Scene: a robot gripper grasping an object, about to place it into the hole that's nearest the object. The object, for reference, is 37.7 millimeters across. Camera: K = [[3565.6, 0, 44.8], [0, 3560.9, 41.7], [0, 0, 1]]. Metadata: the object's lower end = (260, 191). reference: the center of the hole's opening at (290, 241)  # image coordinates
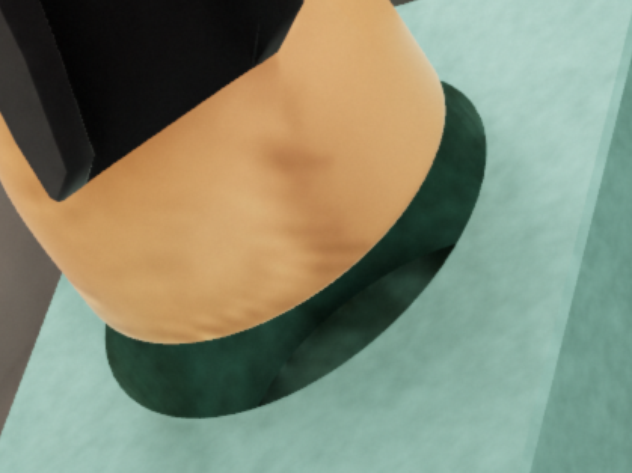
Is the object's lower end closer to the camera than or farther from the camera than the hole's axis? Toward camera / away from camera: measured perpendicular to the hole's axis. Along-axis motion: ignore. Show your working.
Lower end at (260, 191), hole at (290, 241)
Gap along the axis ≈ 4.8 mm
Pushed straight in, it lands at (289, 227)
Its miss has a component of 11.7 px farther from the camera
Scale that way ≈ 5.99 px/mm
Offset = 11.7 / 5.99 = 2.0 mm
=> Farther
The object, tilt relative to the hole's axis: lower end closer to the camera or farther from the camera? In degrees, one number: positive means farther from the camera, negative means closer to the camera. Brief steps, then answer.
Lower end at (260, 191)
10 mm back along its center line: (205, 113)
If it were straight, that would be at (199, 116)
The difference has a component of 1.3 px closer to the camera
At about 5.68 px/mm, that's 1.3 / 5.68 = 0.2 mm
Its top leans asin(0.2 / 10) = 1° that way, so its lower end points farther from the camera
=> 1
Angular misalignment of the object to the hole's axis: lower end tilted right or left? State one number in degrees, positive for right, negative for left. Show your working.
Lower end at (260, 191)
10 mm back along its center line: (205, 113)
If it were straight, that would be at (199, 116)
The difference has a component of 7.1 px right
At about 11.41 px/mm, that's 7.1 / 11.41 = 0.6 mm
Its top leans asin(0.6 / 10) = 3° that way, so its lower end points left
=> -3
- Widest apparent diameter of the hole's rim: 451 px
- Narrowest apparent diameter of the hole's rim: 243 px
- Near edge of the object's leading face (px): (337, 285)
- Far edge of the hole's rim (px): (217, 151)
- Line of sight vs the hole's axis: 58°
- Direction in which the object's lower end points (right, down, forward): [0.51, 0.71, 0.48]
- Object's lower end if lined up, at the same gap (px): (261, 205)
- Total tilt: 4°
